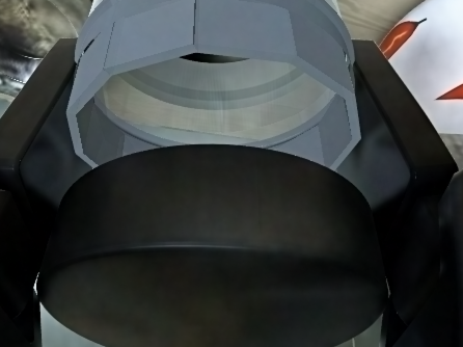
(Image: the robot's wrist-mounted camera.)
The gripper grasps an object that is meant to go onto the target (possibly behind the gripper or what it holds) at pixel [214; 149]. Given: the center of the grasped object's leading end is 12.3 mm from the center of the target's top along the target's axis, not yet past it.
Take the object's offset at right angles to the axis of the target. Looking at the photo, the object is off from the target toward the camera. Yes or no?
No

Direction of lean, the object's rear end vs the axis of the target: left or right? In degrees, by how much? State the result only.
left, 1 degree

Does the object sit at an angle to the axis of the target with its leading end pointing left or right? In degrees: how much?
right, 1 degree

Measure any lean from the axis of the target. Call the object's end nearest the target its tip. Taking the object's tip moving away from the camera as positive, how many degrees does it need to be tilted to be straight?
-13°

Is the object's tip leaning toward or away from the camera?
It's leaning away from the camera.
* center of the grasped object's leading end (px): (215, 249)
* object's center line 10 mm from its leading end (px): (213, 306)
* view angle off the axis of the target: 60 degrees
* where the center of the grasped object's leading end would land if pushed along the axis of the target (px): (215, 182)
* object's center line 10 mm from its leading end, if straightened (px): (214, 310)
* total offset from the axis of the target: 11 mm
